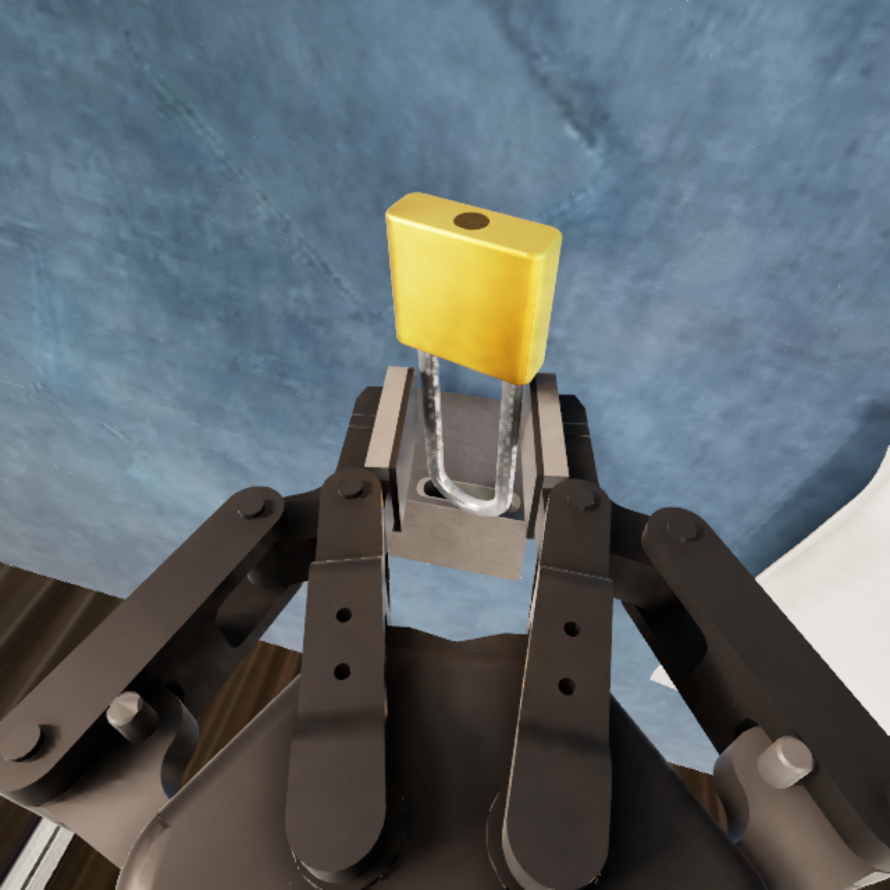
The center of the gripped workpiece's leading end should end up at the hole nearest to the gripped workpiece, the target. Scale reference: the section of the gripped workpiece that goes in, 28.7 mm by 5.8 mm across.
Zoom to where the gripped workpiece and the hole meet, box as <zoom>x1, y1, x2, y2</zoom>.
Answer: <zoom>230, 240, 620, 630</zoom>
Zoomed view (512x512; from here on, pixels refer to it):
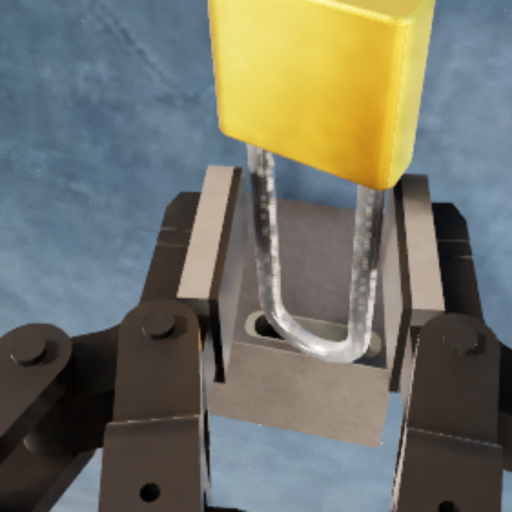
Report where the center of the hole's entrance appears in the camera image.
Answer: (312, 332)
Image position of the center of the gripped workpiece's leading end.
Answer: (313, 352)
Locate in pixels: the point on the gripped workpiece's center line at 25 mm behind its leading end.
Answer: (315, 287)
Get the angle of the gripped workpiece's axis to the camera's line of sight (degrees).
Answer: 35.2
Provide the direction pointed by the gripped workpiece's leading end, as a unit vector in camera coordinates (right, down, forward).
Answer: [0.01, 0.66, 0.75]
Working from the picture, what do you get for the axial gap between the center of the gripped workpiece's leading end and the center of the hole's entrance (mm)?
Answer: 2.3
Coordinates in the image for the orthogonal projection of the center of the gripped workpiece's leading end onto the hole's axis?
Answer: (313, 327)
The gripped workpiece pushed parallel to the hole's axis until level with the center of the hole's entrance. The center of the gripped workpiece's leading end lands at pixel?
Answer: (313, 357)
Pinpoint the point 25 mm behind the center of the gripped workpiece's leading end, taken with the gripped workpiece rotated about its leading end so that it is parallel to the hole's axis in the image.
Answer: (317, 286)
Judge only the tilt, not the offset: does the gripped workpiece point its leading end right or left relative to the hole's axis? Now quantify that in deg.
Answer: 1.1° right
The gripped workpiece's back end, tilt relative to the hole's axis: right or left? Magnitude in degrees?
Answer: 1.1° left
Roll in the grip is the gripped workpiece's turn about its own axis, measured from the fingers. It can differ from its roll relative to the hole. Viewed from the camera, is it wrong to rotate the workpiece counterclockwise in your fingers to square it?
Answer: No
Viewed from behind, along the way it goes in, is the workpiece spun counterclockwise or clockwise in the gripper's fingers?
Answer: clockwise
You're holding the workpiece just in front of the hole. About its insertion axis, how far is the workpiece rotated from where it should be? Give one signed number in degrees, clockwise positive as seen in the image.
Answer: +17.4°
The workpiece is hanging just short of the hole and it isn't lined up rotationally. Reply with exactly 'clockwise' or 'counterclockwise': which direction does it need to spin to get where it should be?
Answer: counterclockwise
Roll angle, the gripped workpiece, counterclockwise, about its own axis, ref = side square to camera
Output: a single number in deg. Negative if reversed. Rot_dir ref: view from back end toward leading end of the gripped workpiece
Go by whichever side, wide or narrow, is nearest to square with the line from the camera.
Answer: -27.0
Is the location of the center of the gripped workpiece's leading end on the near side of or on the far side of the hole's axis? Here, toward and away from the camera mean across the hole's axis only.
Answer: near side
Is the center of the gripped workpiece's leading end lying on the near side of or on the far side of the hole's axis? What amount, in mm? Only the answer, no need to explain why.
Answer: 7.7 mm to the near side
